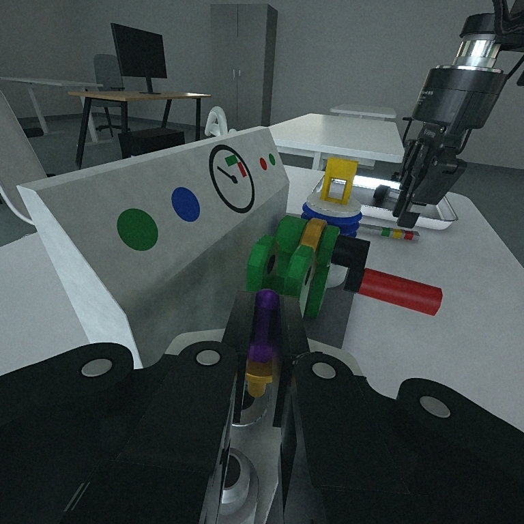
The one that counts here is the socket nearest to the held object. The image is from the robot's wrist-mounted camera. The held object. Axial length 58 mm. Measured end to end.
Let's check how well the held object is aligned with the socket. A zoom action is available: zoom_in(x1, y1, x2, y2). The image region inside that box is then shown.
zoom_in(210, 330, 310, 430)
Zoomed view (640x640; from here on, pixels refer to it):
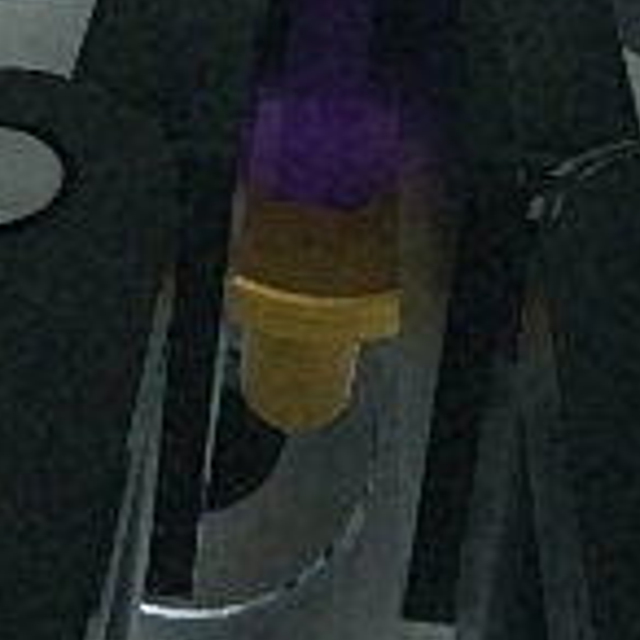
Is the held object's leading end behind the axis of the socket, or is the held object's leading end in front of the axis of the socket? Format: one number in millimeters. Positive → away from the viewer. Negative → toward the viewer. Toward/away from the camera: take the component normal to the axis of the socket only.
-0.3
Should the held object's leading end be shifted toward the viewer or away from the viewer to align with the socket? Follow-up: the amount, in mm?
away, 0.3 mm
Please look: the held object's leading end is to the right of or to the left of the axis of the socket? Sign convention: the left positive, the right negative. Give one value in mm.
-6.6
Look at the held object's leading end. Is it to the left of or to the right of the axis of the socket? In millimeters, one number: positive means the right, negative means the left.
6.6
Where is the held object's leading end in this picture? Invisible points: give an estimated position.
(293, 402)
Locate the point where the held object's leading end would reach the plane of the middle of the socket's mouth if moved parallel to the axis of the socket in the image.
(290, 434)
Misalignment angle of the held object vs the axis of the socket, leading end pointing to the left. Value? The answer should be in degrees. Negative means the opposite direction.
1
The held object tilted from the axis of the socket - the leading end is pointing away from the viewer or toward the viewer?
toward
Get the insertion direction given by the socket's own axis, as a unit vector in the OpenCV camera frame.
[-0.06, 0.82, 0.57]
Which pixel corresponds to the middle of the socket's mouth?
(200, 424)
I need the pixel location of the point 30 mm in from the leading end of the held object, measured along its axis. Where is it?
(327, 113)
